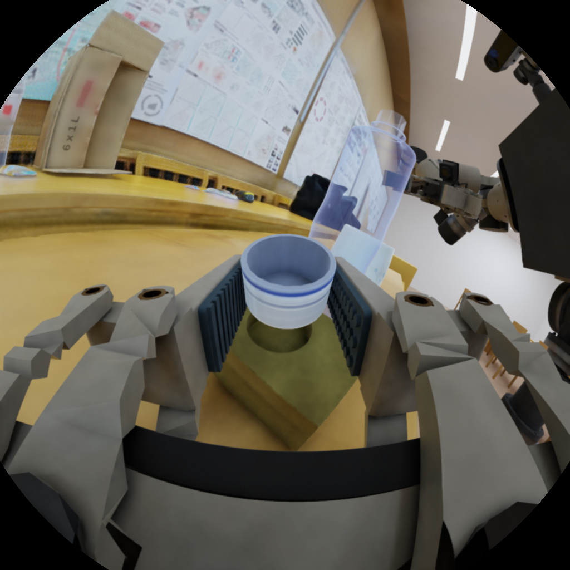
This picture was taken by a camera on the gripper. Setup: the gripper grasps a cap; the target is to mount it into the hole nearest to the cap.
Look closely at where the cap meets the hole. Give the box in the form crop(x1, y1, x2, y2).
crop(160, 200, 380, 420)
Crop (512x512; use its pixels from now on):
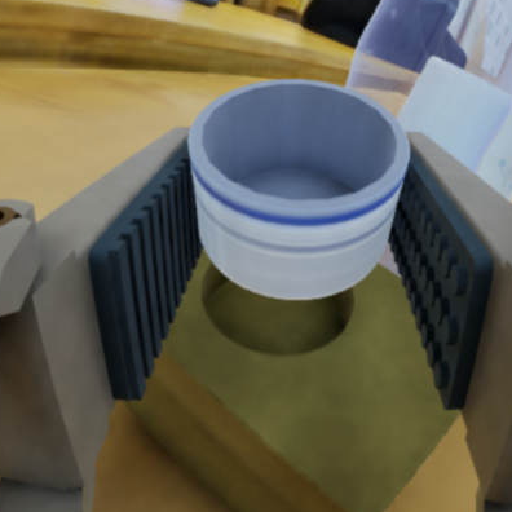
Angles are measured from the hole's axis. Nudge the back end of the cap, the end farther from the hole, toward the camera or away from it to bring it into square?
Away from it
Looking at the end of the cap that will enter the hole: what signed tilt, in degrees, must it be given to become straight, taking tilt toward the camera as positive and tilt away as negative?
4°
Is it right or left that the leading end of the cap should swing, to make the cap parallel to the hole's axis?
left
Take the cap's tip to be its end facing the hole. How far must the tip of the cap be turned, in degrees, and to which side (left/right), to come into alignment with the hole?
3 degrees, left
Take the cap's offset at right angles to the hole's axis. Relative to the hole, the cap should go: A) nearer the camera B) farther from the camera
B
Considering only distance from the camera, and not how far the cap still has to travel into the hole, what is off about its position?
It is too close to the camera
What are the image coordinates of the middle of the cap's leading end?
[293, 229]
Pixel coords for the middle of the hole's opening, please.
[278, 291]
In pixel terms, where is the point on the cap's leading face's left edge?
[203, 219]
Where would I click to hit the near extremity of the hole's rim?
[268, 354]
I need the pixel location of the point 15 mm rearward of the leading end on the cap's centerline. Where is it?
[297, 163]
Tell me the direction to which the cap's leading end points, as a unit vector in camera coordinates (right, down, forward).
[-0.04, 0.74, 0.68]
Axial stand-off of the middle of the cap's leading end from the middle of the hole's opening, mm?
34 mm
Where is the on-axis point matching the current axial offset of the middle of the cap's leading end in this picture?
[294, 178]
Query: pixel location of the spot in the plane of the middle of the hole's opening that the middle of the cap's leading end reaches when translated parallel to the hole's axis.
[275, 341]
